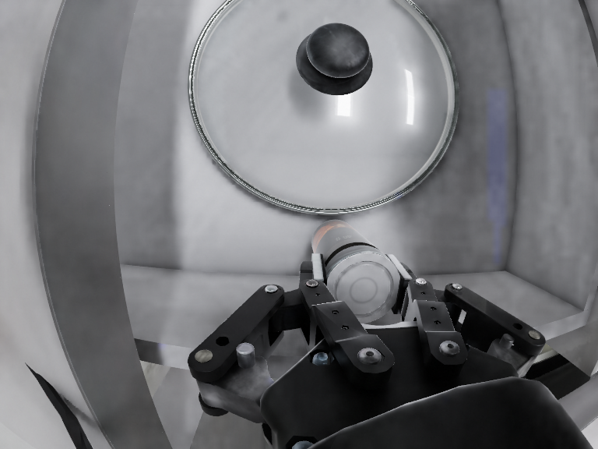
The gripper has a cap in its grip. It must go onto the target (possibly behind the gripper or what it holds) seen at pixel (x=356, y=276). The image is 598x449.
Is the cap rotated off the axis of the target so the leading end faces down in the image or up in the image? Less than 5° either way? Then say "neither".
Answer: neither
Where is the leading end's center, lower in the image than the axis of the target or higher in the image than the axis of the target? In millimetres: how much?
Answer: 0.3 mm higher
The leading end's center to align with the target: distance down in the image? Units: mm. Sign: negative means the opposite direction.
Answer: 0.3
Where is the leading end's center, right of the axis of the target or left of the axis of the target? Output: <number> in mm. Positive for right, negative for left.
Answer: -0.3
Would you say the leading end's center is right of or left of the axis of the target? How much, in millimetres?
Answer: 0.3 mm left
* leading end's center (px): [358, 280]
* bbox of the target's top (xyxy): [321, 242, 388, 307]
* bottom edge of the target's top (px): [353, 307]
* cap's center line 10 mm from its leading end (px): [362, 288]
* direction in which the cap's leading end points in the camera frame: [-0.01, -0.22, 0.98]
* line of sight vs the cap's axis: 27.3°
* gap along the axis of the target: 7.5 mm
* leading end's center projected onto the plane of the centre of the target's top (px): [355, 275]
